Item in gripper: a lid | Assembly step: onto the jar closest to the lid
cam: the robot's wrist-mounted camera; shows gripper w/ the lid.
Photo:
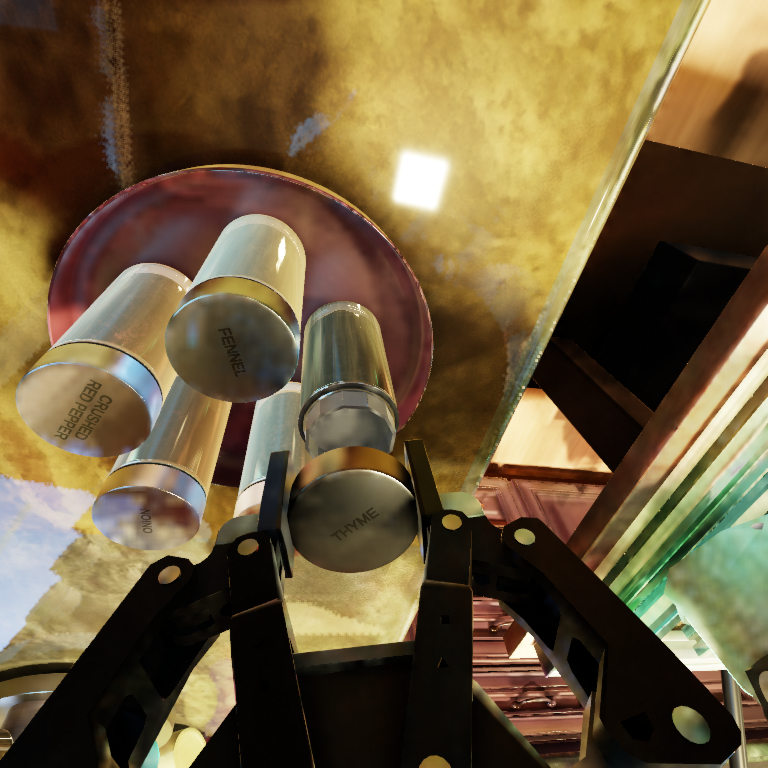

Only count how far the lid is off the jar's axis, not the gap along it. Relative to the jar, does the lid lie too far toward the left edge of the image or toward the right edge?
It lies too far toward the left edge.
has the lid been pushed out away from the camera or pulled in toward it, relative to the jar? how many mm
pulled in toward the camera, 2 mm
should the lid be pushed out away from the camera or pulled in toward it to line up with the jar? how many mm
pushed out away from the camera, 2 mm
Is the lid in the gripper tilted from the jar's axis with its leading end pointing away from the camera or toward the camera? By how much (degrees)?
11° away
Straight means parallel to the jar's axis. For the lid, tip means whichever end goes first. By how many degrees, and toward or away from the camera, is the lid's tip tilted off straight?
11 degrees, away from the camera.
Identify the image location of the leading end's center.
(353, 498)
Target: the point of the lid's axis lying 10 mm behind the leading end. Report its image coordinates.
(354, 518)
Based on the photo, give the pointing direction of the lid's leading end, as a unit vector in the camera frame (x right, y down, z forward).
[-0.11, -0.41, 0.90]
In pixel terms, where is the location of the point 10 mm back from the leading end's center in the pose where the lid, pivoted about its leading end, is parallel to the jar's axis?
(354, 522)
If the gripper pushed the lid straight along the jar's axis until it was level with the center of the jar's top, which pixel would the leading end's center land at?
(348, 436)
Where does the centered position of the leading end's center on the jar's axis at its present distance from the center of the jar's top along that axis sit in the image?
(355, 503)
